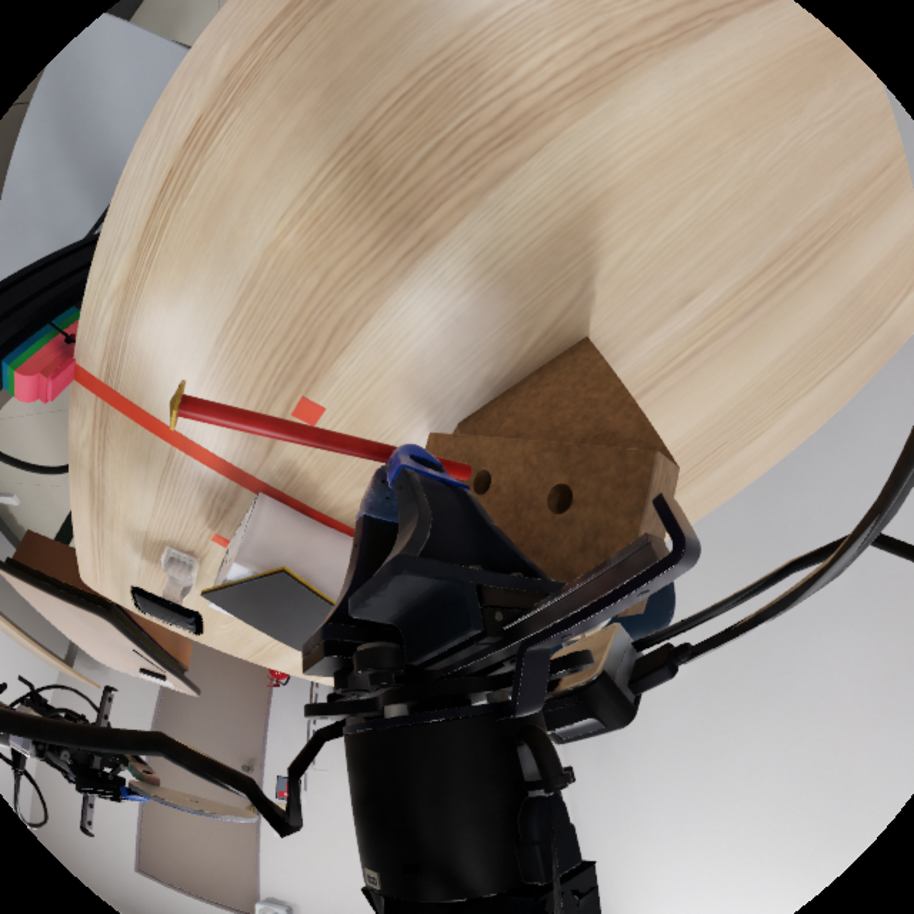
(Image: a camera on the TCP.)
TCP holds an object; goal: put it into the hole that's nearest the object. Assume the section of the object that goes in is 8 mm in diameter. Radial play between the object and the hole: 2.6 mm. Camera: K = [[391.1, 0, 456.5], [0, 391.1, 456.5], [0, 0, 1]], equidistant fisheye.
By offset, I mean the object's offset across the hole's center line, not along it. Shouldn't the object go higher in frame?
No
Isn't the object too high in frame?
Yes
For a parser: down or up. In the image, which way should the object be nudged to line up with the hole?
down
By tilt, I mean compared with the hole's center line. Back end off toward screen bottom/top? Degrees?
Toward screen bottom, 4°
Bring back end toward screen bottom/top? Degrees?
Toward screen top, 4°
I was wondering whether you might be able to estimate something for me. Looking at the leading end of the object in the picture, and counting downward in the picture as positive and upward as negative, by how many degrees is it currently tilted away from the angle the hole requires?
-4°
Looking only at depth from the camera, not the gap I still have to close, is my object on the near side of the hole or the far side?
It's on the near side.
